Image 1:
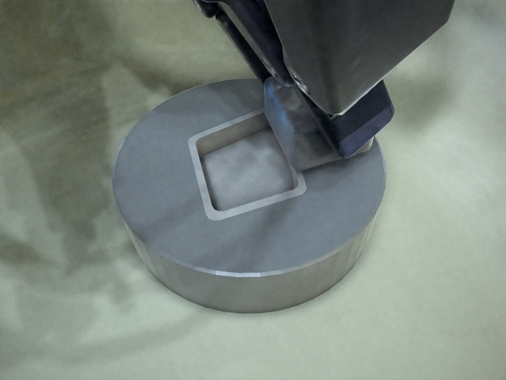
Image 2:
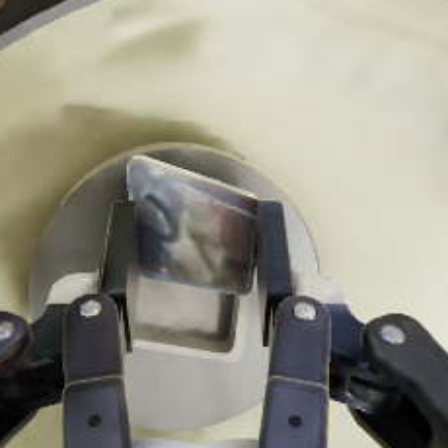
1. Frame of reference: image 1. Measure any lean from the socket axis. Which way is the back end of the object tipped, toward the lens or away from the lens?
Away from the lens
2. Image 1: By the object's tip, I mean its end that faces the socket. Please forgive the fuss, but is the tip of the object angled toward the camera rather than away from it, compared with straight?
Yes
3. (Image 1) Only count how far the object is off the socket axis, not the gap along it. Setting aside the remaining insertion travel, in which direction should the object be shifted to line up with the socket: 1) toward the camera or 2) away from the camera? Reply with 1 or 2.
1
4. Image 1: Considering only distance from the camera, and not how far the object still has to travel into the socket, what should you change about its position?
Move it closer to the camera
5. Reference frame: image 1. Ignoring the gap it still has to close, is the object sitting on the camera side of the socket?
No
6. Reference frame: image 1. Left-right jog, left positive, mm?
25 mm
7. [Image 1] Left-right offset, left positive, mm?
-25 mm
